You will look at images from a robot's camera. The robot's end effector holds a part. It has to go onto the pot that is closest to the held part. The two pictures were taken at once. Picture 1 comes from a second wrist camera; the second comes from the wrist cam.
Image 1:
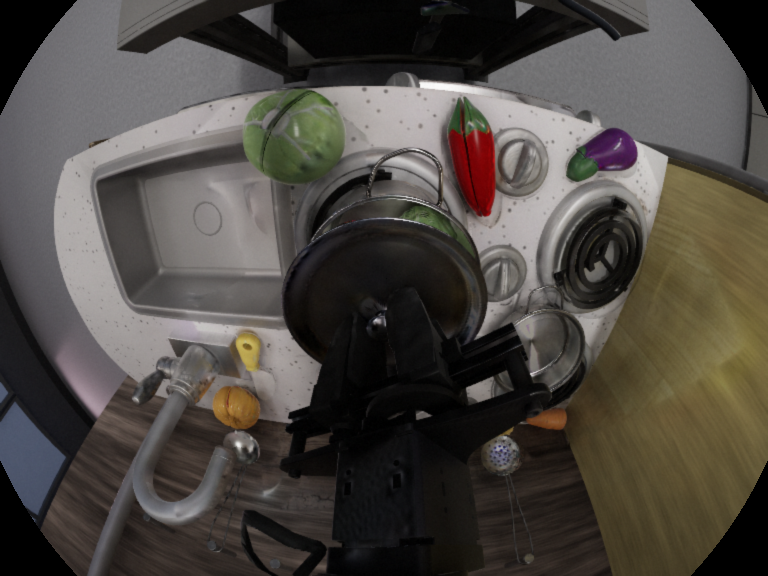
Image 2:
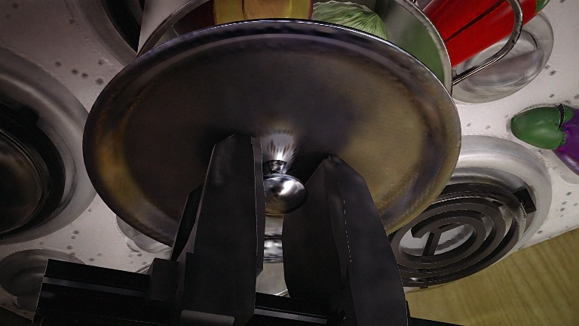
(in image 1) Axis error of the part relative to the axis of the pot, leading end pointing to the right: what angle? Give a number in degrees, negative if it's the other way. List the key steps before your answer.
Leading end at [384, 310]
10 mm back along its center line: [384, 324]
If it were straight, that would be at [384, 323]
The difference has a component of 0.4 px to the right
At about 2.23 px/mm, that's 0.4 / 2.23 = 0.2 mm
Its tail end leans asin(0.2 / 10) = 1° that way, so its leading end points to the left
So: -1
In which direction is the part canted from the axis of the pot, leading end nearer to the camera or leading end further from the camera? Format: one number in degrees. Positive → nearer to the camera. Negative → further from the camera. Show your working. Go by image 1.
If it were straight, the part would be seen about 35° from end-on
It's seen about 39° from end-on
Its tail end leans 39 - 35 = 4° further from the camera, so its leading end points nearer to the camera
So: 4
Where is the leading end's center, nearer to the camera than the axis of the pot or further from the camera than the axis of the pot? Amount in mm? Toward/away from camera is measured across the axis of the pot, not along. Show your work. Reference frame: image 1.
Image 1: leading end at [384, 310], pot at [392, 286]
Image 2: leading end at [274, 155], pot at [292, 119]
Let g be the gap along the axis, d the offset away from image 1's camera, and s the offset to the right in image 1
s ≈ -3.7 mm
In image 1 it looks 11.4 mm out along the axis: 0.5 g + 0.87 d + 0.02 s = 11.4
In image 2 it looks -6.3 mm across the axis (right is positive): -0.9 d + 0.44 s = -6.3
Solving: g = 13.9 mm, d = 5.2 mm
So: 5.2 mm further
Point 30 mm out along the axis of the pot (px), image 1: [392, 321]
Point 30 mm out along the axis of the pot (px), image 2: [304, 200]
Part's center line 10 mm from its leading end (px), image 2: [275, 185]
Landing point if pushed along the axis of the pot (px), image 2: [270, 120]
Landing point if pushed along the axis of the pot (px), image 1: [384, 294]
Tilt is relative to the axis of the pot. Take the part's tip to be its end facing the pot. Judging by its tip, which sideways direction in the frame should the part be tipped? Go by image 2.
Left
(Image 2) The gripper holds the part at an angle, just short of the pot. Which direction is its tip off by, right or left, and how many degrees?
Right, 3 degrees
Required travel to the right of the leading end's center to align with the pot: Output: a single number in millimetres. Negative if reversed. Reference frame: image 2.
6.3
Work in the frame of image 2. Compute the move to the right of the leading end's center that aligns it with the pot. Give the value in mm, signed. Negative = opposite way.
6.3
